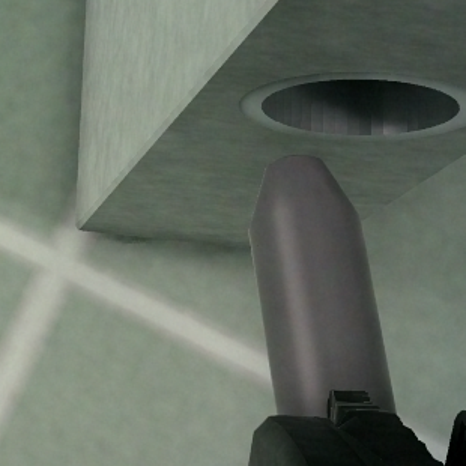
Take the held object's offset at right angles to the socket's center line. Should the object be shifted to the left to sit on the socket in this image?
No
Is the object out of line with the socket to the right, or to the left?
left
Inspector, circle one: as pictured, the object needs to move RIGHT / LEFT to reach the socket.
Right
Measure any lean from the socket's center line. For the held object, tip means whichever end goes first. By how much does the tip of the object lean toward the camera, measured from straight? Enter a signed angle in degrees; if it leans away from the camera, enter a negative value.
-4.8°
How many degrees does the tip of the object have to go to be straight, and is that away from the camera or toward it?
4.8°, toward the camera
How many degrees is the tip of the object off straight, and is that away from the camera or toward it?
4.8°, away from the camera
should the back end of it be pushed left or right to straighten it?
left
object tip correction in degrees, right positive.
9.2
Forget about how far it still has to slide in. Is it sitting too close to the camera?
No
